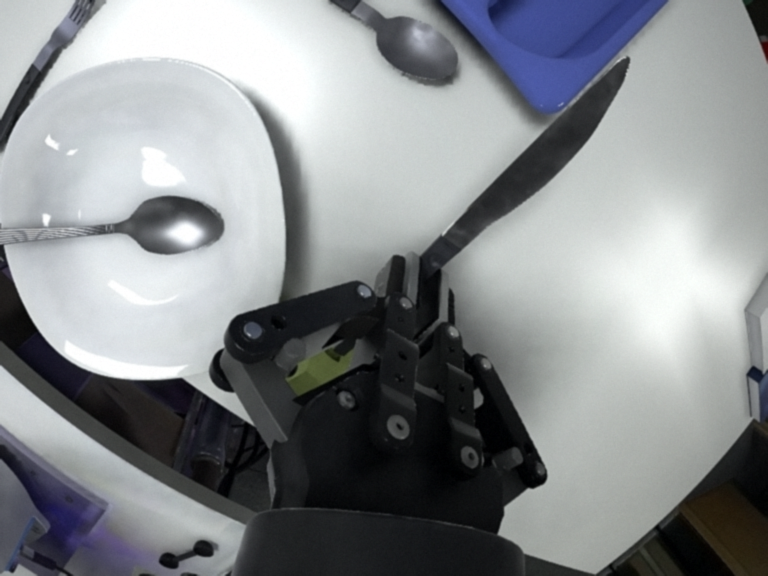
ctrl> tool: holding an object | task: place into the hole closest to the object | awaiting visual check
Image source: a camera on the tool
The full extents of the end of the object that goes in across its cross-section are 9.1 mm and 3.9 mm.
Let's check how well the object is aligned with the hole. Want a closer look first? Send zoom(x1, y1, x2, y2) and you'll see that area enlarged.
zoom(300, 290, 400, 390)
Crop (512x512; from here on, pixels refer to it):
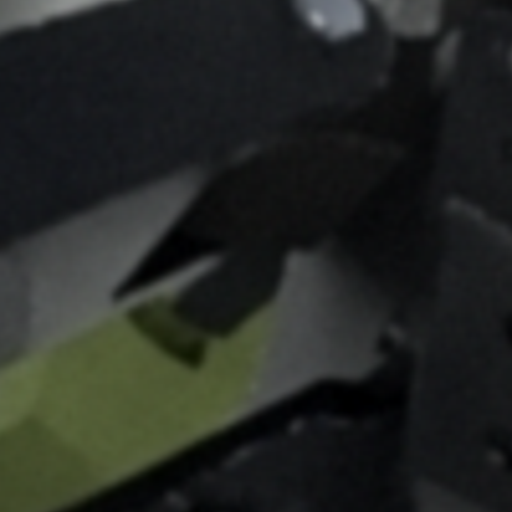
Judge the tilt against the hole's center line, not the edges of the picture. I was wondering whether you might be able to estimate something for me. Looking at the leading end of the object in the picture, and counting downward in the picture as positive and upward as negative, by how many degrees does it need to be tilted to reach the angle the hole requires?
-8°
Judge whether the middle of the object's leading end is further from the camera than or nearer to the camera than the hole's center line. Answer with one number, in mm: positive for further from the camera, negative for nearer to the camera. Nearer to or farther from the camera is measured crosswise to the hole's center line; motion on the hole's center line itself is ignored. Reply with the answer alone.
0.6
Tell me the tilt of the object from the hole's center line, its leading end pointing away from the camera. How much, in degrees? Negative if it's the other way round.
11
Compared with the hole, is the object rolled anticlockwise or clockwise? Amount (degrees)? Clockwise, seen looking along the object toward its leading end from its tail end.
0°
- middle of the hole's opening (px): (166, 325)
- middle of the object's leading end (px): (195, 320)
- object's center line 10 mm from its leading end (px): (233, 284)
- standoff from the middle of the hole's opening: 4.0 mm
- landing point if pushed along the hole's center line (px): (174, 333)
